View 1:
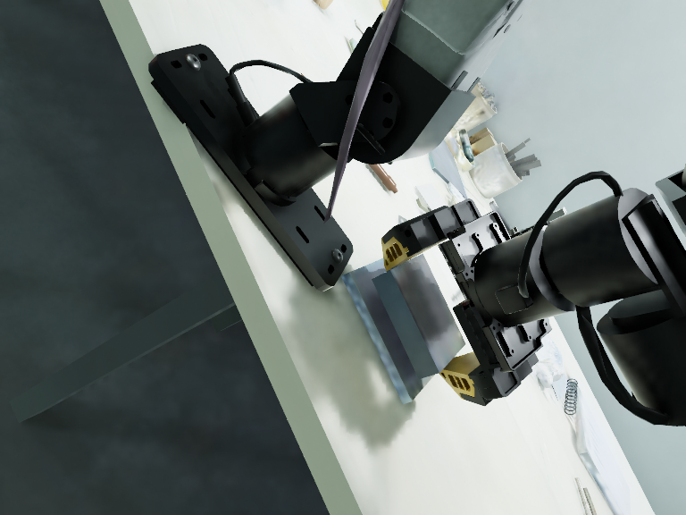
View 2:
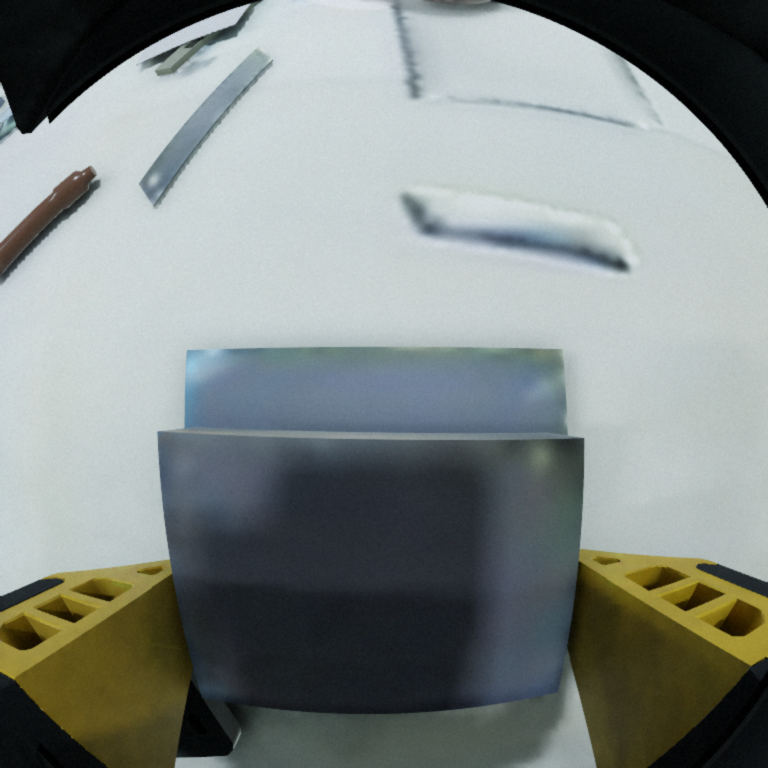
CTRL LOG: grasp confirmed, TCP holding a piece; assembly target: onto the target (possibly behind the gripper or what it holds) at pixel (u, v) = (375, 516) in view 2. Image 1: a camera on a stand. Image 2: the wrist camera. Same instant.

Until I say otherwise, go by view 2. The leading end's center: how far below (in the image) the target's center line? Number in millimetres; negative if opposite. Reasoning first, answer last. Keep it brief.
Leading end at (374, 563), target at (375, 516)
Gap along the axis ≈ 14.6 mm
Pushed straight on, it lands at (375, 547)
Its miss has a component of 30.5 px toward the bottom of the picture
Scale that way ≈ 3.32 px/mm
Offset = 30.5 / 3.32 = 9.2 mm
So: +9.2

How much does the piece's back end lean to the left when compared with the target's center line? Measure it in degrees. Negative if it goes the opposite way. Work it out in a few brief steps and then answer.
Leading end at (374, 563)
10 mm back along its center line: (374, 579)
If it were straight, that would be at (374, 576)
The difference has a component of 0.5 px to the right
At about 4.38 px/mm, that's 0.5 / 4.38 = 0.1 mm
Its back end leans asin(0.1 / 10) = 1° that way, so its leading end points to the left
So: -1

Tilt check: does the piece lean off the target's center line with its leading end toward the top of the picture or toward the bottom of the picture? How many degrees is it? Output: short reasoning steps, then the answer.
Leading end at (374, 563)
10 mm back along its center line: (374, 579)
If it were straight, that would be at (374, 576)
The difference has a component of 2.8 px toward the bottom of the picture
At about 3.94 px/mm, that's 2.8 / 3.94 = 0.7 mm
Its back end leans asin(0.7 / 10) = 4° that way, so its leading end points toward the top of the picture
So: up, 4°
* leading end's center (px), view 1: (411, 316)
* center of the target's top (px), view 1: (402, 319)
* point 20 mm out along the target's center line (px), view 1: (420, 311)
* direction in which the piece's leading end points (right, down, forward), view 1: [-0.74, 0.39, 0.55]
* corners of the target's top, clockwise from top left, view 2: (186, 349), (563, 345), (557, 644), (201, 649)
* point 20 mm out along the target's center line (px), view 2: (375, 533)
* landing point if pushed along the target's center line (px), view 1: (398, 322)

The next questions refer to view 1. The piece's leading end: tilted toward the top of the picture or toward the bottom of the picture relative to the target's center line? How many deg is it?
up, 1°

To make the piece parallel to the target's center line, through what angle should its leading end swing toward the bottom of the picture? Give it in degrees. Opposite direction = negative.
+1
